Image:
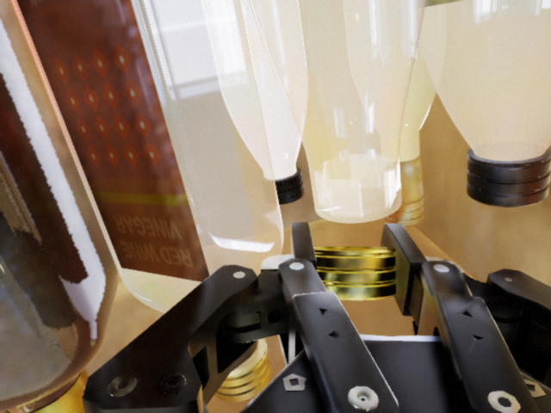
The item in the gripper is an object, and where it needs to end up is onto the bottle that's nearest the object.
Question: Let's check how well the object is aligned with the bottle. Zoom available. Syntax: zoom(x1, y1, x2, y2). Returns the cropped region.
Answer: zoom(250, 140, 450, 340)
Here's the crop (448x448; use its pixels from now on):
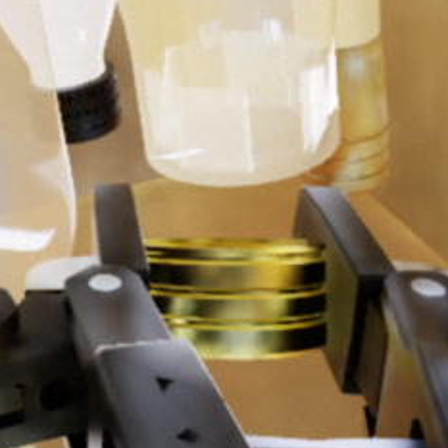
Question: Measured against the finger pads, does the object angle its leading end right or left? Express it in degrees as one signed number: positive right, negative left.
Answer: -1
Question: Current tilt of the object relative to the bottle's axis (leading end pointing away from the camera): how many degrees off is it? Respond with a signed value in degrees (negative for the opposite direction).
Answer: 28
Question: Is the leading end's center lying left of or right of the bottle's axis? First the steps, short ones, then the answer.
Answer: Leading end at (225, 241), bottle at (240, 141)
Gap along the axis ≈ 18.9 mm
Pushed straight on, it lands at (214, 145)
Its miss has a component of 26.2 px left
Scale that way ≈ 6.02 px/mm
Offset = 26.2 / 6.02 = 4.4 mm
=> left
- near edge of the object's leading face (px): (229, 247)
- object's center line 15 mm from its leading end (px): (226, 327)
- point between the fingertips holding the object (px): (211, 232)
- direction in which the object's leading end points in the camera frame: [0.00, -1.00, 0.05]
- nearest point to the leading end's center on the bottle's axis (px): (249, 238)
